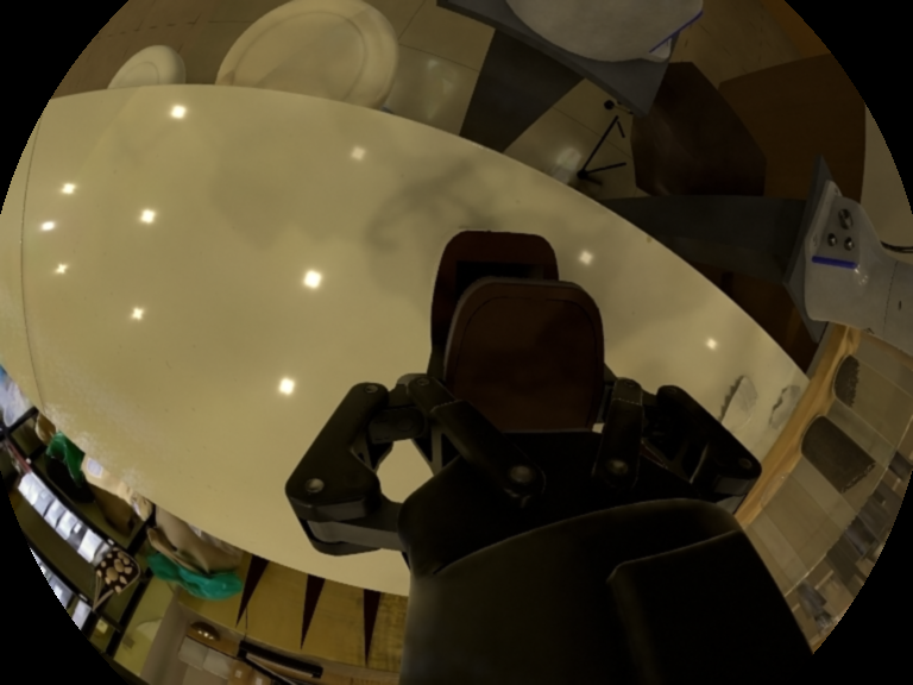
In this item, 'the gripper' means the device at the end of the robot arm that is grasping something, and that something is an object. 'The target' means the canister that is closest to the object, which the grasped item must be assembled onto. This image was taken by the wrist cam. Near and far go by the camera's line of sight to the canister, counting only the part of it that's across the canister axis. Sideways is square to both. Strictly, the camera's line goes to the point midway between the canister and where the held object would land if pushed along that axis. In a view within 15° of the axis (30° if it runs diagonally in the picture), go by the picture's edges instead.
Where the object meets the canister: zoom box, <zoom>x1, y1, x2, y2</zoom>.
<zoom>270, 150, 670, 550</zoom>
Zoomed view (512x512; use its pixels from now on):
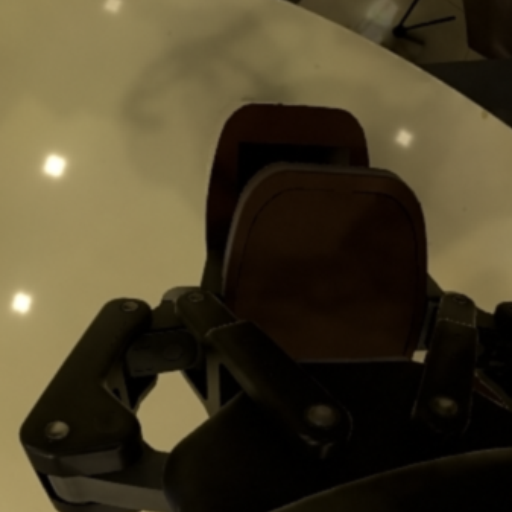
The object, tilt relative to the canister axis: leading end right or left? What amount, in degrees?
1 degree right
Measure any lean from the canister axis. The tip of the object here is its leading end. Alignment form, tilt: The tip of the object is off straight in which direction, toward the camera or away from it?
The tip is off straight by 8° away from the camera.
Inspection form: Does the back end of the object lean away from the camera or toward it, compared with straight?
The back end leans 8° toward the camera.
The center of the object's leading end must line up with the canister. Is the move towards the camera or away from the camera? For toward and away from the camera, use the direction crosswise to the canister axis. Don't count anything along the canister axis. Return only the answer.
towards
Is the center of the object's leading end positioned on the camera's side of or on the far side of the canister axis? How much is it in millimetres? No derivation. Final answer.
22 mm to the far side
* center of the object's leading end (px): [321, 306]
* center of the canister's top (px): [290, 226]
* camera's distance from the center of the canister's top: 16.1 cm
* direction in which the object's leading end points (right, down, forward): [0.01, -0.25, 0.97]
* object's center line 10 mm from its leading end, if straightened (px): [328, 320]
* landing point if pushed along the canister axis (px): [305, 276]
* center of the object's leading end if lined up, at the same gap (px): [305, 250]
